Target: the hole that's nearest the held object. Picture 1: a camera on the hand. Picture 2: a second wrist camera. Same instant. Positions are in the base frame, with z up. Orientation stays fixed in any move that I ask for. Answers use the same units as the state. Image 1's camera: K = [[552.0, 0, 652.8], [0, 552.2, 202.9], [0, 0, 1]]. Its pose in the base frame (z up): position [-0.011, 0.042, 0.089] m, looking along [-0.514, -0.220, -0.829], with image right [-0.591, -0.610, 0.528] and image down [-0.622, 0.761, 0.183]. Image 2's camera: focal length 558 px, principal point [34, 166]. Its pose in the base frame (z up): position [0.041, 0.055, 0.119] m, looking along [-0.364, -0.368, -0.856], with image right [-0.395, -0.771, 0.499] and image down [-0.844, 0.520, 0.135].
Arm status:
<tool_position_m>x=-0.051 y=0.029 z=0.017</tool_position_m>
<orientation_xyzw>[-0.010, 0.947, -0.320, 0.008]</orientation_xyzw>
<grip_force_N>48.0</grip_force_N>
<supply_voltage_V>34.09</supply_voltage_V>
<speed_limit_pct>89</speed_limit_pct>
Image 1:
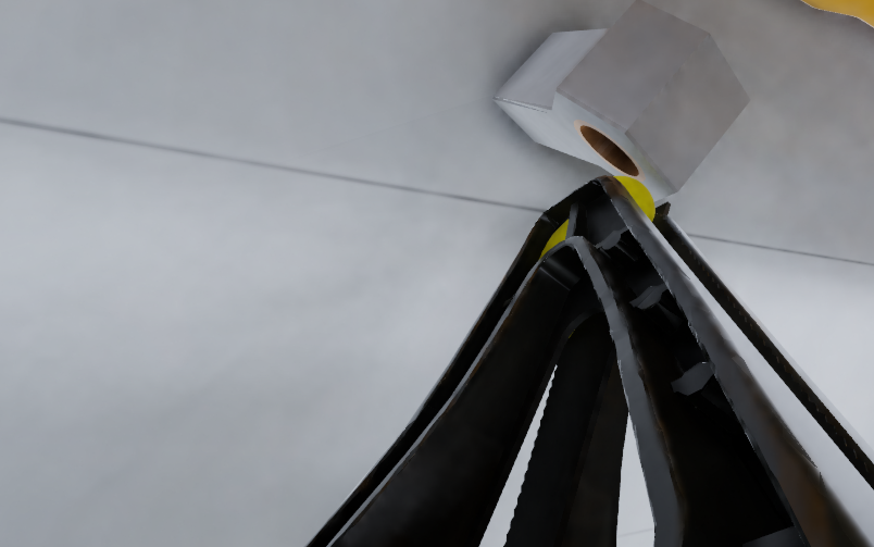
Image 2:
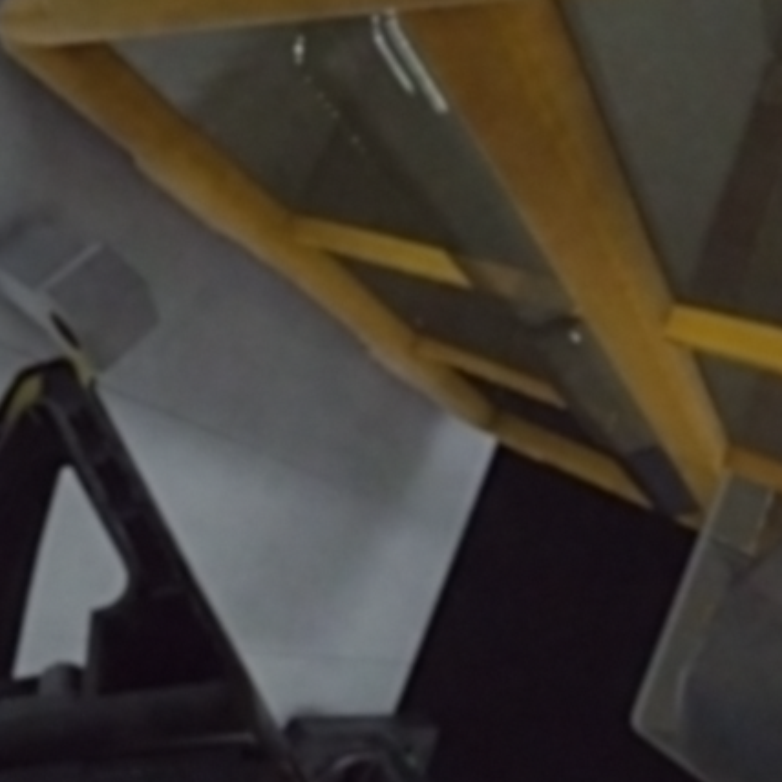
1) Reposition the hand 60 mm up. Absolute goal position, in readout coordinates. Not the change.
x=-0.051 y=0.029 z=0.077
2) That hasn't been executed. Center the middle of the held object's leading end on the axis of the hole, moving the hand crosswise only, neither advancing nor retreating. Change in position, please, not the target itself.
x=0.004 y=0.000 z=-0.009
